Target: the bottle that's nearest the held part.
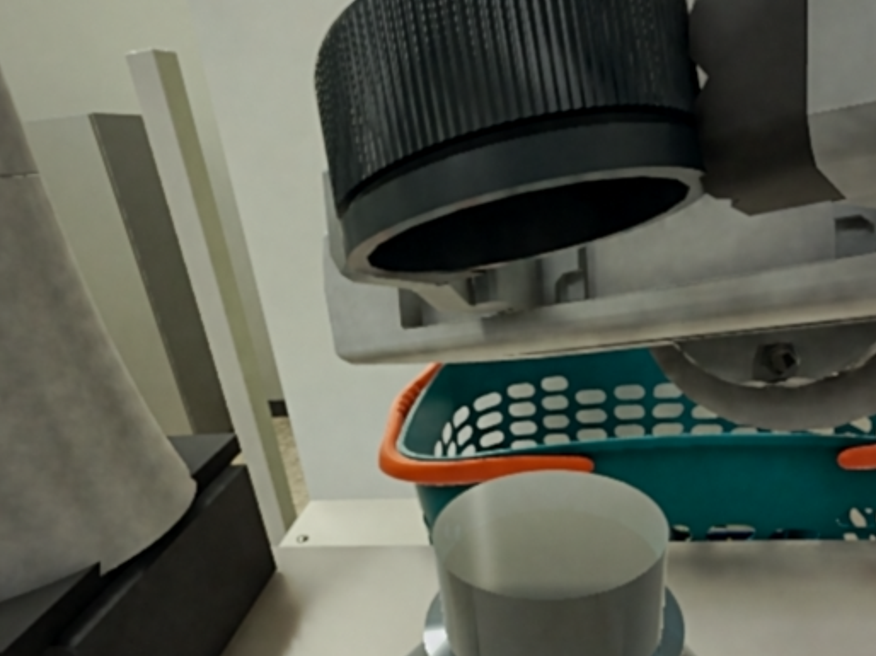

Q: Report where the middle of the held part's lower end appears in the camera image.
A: [524, 234]
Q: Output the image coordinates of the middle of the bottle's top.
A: [547, 524]
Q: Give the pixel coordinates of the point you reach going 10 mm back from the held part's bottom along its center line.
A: [507, 138]
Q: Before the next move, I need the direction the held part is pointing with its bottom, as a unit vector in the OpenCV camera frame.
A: [0.19, 0.97, 0.17]
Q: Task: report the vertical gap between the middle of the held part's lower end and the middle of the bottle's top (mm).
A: 39
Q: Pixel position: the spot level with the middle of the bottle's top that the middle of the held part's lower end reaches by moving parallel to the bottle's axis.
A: [538, 530]
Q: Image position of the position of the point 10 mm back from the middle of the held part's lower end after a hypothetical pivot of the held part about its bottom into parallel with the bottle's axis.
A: [518, 131]
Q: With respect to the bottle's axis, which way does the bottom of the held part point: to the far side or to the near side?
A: near side
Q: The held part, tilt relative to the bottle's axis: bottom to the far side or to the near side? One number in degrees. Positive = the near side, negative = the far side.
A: 17.3
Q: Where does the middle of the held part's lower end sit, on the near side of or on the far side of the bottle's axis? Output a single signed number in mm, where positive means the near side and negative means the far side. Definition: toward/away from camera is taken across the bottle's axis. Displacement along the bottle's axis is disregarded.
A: 1
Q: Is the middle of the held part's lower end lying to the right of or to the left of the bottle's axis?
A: left
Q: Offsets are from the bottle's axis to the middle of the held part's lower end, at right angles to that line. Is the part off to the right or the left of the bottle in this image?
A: The left
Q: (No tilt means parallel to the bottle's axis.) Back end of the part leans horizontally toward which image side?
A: Left
